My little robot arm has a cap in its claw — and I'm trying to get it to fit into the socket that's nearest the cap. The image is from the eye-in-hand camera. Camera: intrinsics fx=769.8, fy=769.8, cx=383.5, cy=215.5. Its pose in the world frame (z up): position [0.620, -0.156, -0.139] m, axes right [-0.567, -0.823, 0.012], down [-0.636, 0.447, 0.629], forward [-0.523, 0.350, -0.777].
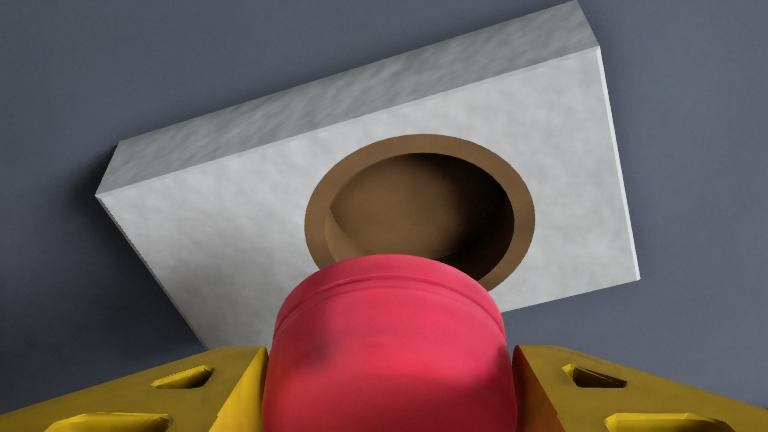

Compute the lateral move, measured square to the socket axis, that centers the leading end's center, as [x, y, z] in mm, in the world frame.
[-8.0, -1.4, 0.0]

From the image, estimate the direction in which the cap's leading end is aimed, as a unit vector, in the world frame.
[-0.01, -0.02, -1.00]

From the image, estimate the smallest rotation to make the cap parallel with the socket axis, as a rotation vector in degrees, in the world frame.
[1, -1, 0]

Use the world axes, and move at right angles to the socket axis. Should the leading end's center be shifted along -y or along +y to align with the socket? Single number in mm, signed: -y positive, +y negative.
1

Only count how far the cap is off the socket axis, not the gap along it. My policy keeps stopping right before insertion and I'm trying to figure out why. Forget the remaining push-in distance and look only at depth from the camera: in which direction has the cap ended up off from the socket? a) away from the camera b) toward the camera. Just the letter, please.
b

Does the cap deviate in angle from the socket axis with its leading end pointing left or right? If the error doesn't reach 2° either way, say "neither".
neither

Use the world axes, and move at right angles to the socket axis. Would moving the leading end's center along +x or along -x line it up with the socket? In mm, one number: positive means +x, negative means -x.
-8

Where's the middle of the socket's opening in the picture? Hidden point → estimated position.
(419, 230)

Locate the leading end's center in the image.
(389, 337)

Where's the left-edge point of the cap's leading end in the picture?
(275, 340)

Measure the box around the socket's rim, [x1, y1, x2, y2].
[325, 153, 514, 297]

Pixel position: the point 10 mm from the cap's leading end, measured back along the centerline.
(389, 396)

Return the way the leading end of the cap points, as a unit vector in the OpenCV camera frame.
[0.01, -0.63, 0.78]

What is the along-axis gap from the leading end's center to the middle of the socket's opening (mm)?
29

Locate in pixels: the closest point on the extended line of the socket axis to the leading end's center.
(429, 364)

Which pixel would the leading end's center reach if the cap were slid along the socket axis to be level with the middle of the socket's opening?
(386, 204)

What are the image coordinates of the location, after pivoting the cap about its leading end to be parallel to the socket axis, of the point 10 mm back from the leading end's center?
(390, 396)
